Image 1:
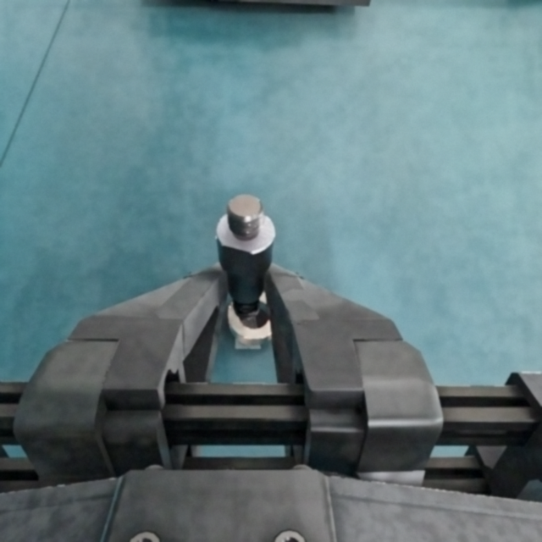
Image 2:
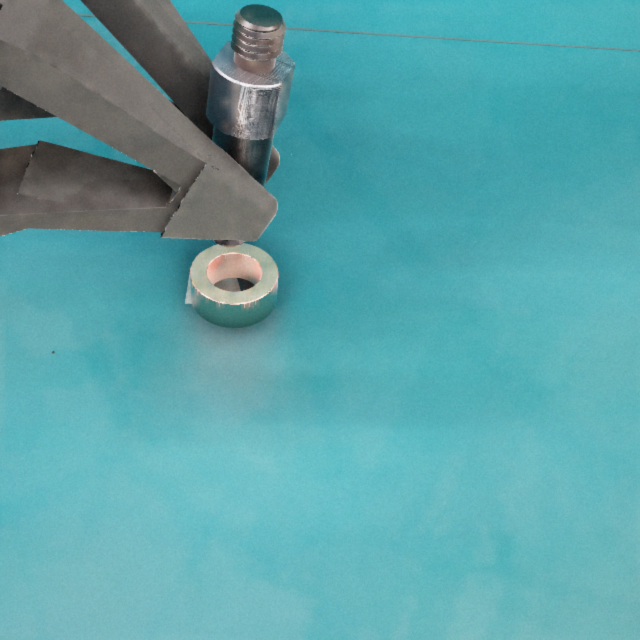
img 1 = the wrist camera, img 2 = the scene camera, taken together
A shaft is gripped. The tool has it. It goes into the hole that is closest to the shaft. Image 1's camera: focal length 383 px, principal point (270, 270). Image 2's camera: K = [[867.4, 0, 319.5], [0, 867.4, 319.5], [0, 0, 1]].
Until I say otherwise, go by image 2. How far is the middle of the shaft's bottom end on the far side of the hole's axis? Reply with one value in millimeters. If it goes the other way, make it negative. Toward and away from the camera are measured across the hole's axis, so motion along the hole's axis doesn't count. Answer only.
3.7
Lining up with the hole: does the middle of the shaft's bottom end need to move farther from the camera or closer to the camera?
Closer
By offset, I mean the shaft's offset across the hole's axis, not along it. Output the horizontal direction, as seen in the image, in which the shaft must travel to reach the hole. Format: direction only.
right
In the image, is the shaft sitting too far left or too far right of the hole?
Left
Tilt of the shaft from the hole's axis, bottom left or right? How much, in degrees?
Left, 6°
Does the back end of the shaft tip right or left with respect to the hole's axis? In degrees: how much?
Right, 6°
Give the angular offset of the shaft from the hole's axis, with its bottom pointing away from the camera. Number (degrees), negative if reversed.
0
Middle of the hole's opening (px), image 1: (254, 314)
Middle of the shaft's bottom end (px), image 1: (246, 310)
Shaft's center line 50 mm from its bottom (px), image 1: (245, 240)
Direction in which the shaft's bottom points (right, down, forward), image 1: [-0.05, 0.57, 0.82]
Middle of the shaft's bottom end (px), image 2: (227, 235)
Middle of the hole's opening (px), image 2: (234, 271)
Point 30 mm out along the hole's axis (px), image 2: (235, 188)
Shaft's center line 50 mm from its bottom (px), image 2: (250, 80)
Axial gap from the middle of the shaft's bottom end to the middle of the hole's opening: 10.4 mm
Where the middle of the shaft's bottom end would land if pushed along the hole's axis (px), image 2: (227, 262)
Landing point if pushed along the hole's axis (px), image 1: (246, 318)
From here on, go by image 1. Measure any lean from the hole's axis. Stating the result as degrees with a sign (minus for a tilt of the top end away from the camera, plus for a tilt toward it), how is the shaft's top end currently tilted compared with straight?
-6°
